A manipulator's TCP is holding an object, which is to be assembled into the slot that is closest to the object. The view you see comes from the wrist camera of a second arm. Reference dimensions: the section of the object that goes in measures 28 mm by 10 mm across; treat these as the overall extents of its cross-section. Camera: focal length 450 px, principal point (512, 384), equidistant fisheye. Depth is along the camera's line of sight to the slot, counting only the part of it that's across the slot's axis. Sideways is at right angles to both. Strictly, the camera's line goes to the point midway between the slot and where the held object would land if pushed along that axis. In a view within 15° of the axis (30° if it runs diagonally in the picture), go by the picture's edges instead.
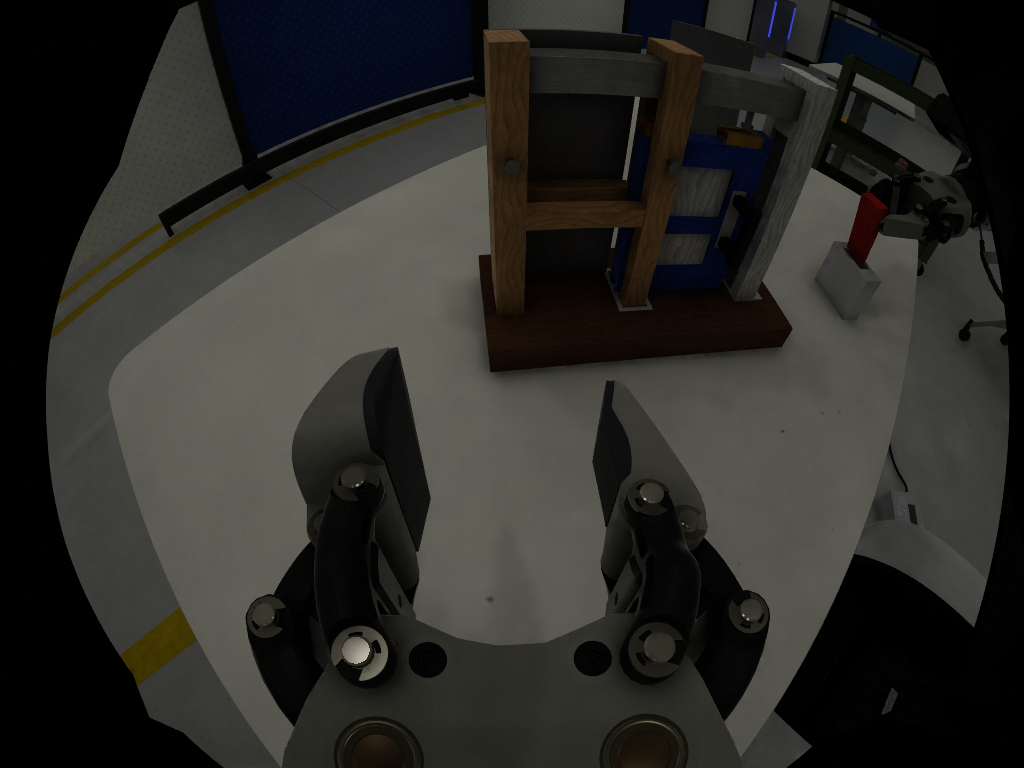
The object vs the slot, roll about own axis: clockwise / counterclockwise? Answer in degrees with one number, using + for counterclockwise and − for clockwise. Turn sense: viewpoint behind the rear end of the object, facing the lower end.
1.0
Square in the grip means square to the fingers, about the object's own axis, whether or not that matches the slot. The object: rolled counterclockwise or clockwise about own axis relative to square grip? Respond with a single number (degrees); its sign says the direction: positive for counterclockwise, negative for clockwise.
6.2
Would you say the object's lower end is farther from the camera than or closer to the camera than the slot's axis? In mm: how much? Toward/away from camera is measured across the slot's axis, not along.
Unclear from this view: probably between 2.0 mm farther and 13.0 mm farther. I'd look again from closer, or from another side.
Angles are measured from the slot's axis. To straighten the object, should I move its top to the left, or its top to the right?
Top to the right
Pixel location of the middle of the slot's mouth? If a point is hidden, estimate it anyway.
(856, 258)
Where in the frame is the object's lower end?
(855, 255)
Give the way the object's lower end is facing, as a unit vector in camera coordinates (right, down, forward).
[0.17, 0.58, 0.79]
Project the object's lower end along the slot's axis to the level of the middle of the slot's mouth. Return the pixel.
(855, 255)
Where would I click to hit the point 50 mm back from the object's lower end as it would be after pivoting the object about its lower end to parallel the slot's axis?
(875, 216)
